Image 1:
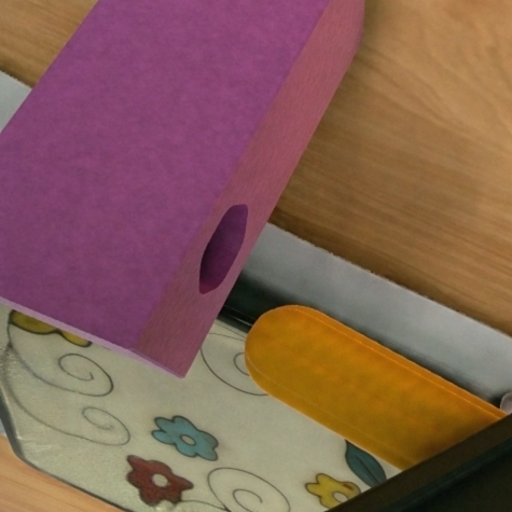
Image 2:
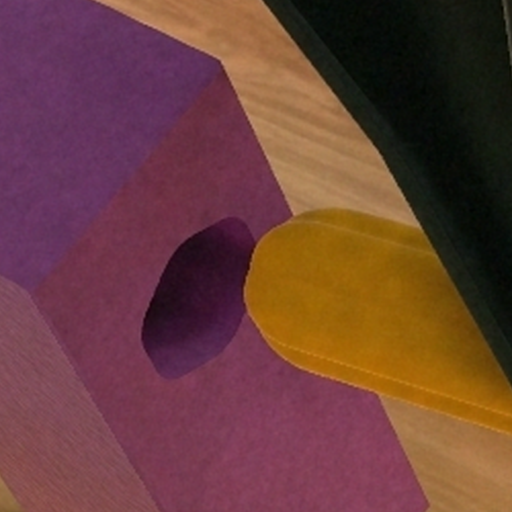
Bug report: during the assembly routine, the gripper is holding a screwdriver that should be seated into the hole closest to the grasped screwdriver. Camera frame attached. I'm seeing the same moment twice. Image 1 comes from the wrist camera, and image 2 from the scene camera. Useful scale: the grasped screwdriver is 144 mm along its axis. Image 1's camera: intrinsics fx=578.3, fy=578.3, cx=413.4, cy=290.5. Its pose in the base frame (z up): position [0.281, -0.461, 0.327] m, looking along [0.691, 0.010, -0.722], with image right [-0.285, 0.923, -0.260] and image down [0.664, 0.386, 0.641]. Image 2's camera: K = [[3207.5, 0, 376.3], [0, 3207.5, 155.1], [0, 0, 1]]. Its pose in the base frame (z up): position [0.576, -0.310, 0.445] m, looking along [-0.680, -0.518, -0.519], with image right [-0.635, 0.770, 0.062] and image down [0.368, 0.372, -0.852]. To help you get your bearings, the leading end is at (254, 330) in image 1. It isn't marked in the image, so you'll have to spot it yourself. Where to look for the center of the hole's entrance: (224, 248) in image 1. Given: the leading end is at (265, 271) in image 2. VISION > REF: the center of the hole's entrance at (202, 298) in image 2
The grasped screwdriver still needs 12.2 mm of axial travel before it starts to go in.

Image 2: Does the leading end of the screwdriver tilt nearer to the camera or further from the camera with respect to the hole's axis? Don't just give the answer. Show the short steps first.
If it were straight, the screwdriver would be seen about 58° from end-on
It's seen about 54° from end-on
Its tail end leans 58 - 54 = 4° nearer to the camera, so its leading end points further from the camera
Answer: Further
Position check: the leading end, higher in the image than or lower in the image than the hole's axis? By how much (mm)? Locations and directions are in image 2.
5.6 mm higher
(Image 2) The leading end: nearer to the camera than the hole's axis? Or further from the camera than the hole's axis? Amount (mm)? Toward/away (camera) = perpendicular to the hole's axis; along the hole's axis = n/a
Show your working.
Image 2: leading end at (265, 271), hole at (202, 298)
Image 1: leading end at (254, 330), hole at (224, 248)
Let g be the gap along the axis, d the offset away from image 2's camera, and s the offset downward in image 2
s ≈ -5.6 mm
In image 2 it looks 4.4 mm out along the axis: 0.84 g + 0.54 d + 0.01 s = 4.4
In image 1 it looks 11.3 mm across the axis (down is positive): -0.99 d - 0.1 s = 11.3
Solving: g = 12.3 mm, d = -10.8 mm
Answer: 10.8 mm nearer
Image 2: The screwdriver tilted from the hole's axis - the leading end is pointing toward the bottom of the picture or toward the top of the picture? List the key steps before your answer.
Leading end at (265, 271)
20 mm back along its center line: (423, 317)
If it were straight, that would be at (418, 350)
The difference has a component of 31.3 px toward the top of the picture
At about 10.16 px/mm, that's 31.3 / 10.16 = 3.1 mm
Its tail end leans asin(3.1 / 20) = 9° that way, so its leading end points toward the bottom of the picture
Answer: Down
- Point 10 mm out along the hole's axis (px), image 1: (273, 269)
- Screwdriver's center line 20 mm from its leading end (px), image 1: (351, 384)
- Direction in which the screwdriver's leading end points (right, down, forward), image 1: [-0.88, -0.46, 0.14]
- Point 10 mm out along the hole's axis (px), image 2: (273, 336)
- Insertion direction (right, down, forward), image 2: [-0.77, -0.37, 0.52]
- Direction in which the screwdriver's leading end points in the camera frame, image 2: [-0.80, -0.21, 0.57]
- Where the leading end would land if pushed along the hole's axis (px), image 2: (177, 225)
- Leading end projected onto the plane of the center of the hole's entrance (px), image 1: (191, 303)
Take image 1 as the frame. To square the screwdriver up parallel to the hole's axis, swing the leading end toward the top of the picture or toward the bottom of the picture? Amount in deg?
6° down
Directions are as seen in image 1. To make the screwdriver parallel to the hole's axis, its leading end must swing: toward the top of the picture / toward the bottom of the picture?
Down
